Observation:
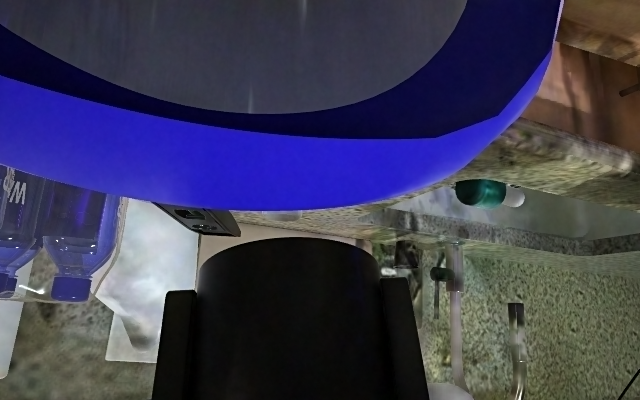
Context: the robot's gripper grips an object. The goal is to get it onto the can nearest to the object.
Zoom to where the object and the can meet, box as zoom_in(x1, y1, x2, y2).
zoom_in(130, 130, 400, 400)
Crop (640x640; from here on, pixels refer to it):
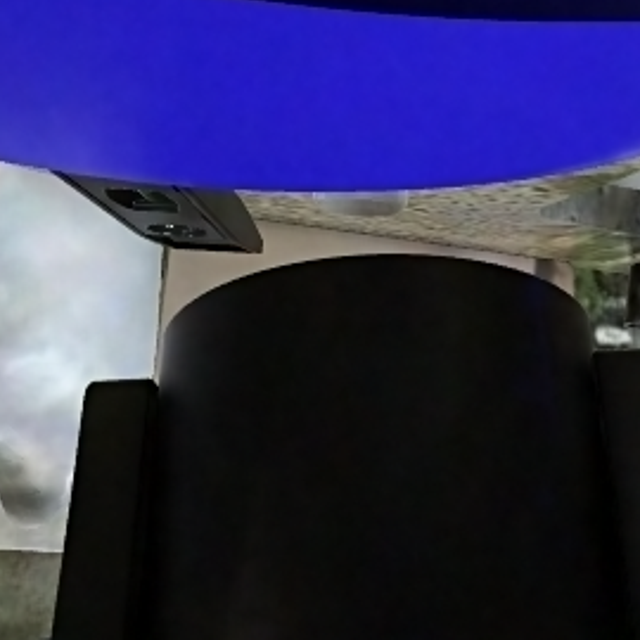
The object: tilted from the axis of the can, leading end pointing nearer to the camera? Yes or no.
No
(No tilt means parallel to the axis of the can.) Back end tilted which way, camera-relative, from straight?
Toward the camera.
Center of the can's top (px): (359,208)
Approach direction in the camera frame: [0.05, -0.96, 0.26]
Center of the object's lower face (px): (379,347)
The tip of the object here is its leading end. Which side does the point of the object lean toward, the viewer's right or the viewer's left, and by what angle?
The viewer's left, 5°
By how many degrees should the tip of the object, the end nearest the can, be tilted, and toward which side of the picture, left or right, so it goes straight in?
5° to the right
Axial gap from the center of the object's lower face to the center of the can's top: 0.017 m
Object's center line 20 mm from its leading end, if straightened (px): (368,519)
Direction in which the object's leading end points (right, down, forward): [-0.06, -0.85, 0.52]
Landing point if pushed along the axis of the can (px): (389,210)
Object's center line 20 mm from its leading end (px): (384,515)
